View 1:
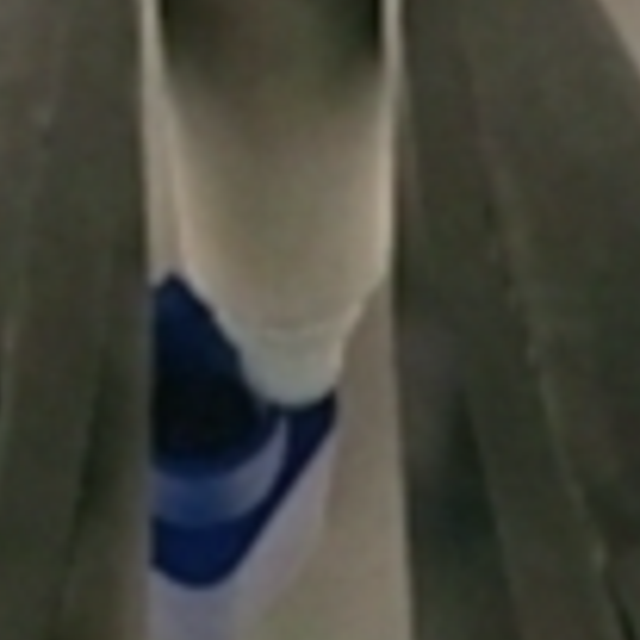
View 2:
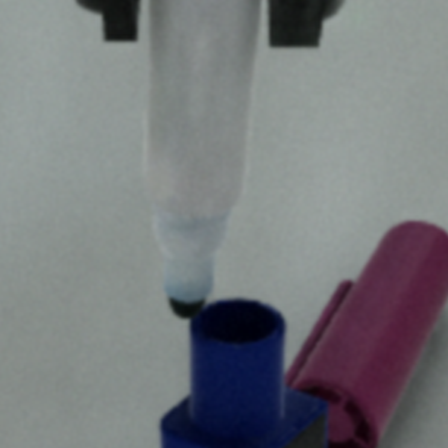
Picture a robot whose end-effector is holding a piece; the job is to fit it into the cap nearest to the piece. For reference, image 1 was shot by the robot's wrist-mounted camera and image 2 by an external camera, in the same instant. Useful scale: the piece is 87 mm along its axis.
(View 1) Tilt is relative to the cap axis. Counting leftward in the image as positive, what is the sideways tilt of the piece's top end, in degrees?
3°
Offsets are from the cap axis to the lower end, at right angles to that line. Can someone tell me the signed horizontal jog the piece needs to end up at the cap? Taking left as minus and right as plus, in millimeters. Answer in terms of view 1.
-4.8 mm
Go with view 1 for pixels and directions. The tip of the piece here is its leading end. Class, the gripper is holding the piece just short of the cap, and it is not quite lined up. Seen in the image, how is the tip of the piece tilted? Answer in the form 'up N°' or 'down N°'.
down 10°
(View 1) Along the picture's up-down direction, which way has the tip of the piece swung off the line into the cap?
Downward
